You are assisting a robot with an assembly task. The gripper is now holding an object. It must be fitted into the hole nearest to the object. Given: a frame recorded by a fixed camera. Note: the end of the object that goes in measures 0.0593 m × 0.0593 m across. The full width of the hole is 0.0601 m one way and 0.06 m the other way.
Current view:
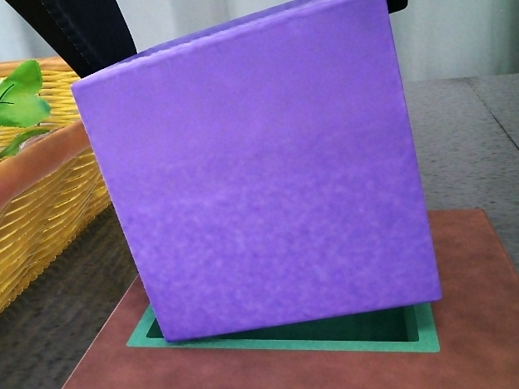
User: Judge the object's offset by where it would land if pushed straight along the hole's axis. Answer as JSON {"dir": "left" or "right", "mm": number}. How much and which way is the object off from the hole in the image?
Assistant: {"dir": "right", "mm": 4.2}
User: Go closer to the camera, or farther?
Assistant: Farther.
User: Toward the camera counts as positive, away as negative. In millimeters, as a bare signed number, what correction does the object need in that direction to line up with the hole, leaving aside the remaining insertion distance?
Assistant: -3.6
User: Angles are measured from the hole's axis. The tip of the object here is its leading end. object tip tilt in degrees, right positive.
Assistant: 10.4
